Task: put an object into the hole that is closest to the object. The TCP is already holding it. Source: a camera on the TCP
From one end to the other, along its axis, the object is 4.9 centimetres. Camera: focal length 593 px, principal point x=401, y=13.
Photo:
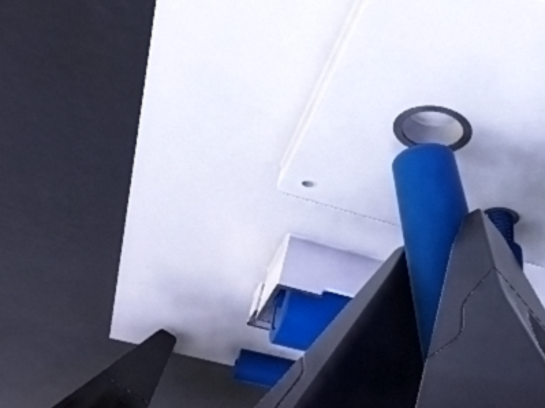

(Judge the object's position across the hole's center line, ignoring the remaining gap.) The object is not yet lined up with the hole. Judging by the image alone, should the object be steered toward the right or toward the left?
Toward the right

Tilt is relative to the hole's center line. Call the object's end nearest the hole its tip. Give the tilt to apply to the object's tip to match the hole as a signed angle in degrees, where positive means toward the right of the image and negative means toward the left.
+14°

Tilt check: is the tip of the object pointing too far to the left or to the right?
left

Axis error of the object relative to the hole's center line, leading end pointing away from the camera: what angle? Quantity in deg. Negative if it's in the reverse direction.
1

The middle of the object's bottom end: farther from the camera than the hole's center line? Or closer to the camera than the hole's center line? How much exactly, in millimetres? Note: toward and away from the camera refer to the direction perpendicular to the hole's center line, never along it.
closer, 7.0 mm

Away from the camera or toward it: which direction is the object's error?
Toward the camera.

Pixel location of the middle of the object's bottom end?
x=423, y=160

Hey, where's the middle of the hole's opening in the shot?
x=432, y=130

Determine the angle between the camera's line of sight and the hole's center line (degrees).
53°

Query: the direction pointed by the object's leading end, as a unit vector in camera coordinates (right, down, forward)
[-0.15, -0.66, 0.74]

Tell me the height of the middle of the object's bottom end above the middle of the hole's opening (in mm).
14.6 mm

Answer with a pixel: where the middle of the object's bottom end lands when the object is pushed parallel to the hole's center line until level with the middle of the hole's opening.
x=426, y=114
